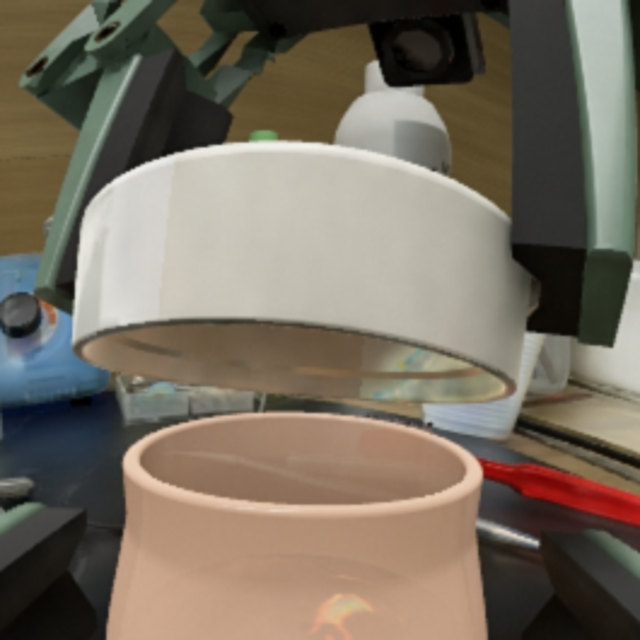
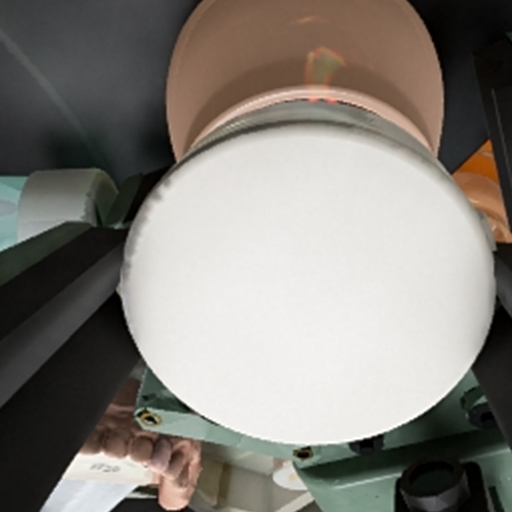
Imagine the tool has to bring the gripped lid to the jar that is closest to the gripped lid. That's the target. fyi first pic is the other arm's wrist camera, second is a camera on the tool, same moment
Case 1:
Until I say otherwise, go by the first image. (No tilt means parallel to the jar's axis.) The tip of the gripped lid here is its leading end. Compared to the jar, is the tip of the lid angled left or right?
Left.
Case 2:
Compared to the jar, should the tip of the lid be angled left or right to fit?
Right.
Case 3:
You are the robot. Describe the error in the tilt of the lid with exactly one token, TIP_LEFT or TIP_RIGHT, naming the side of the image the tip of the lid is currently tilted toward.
TIP_LEFT
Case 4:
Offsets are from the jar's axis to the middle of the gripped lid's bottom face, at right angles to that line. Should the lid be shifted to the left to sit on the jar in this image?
No
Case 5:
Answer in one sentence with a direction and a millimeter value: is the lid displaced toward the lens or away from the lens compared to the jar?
It is displaced 2.6 mm toward the lens.
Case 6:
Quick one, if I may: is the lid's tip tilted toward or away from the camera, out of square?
Toward
